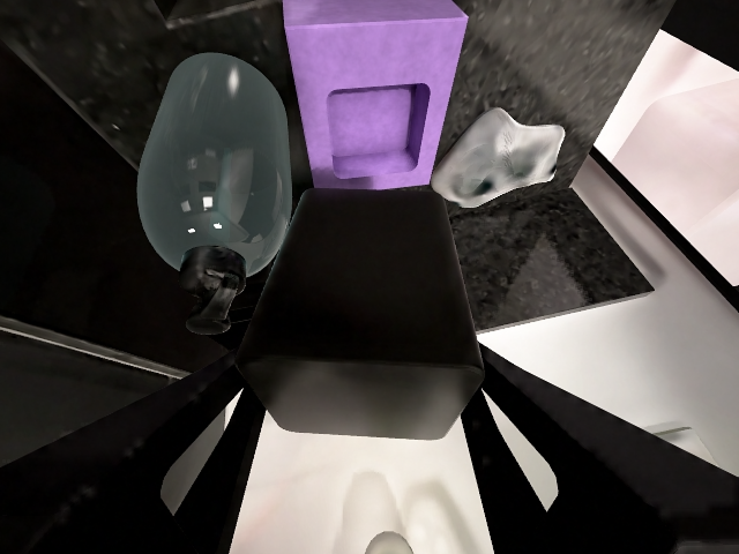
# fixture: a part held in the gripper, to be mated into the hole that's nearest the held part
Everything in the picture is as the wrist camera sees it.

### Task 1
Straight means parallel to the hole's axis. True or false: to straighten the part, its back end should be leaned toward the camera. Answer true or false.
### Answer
false
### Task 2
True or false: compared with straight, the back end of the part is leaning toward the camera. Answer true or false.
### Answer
true
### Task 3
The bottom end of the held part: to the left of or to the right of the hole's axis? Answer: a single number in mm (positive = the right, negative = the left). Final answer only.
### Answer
-21.8
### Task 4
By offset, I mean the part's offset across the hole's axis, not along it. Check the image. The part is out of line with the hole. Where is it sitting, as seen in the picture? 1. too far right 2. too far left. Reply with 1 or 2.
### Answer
2
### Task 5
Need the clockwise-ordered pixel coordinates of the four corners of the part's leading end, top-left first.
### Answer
(298, 186), (447, 191), (426, 288), (317, 283)
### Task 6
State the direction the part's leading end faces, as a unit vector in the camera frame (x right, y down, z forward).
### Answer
[0.05, -0.72, 0.69]
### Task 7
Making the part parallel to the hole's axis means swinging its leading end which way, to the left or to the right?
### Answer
left
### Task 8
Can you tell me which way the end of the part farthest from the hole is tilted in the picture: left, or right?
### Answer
Left
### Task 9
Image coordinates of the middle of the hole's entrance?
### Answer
(377, 136)
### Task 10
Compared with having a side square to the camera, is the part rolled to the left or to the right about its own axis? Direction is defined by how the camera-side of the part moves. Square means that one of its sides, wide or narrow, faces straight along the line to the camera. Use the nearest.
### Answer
left
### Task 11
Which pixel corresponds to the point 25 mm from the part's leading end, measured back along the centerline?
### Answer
(369, 278)
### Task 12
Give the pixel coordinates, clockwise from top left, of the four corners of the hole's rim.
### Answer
(324, 90), (432, 82), (416, 171), (334, 179)
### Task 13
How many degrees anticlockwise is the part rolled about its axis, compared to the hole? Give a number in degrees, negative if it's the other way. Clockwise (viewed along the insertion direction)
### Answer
0
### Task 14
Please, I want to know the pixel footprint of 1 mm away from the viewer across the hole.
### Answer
1.3
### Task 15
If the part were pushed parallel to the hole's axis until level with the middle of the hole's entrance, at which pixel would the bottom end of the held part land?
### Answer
(346, 139)
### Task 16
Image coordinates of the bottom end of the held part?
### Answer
(371, 244)
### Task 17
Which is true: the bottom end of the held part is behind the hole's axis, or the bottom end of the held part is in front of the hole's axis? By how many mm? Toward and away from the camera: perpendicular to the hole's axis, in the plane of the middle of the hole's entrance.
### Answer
5.9 mm in front
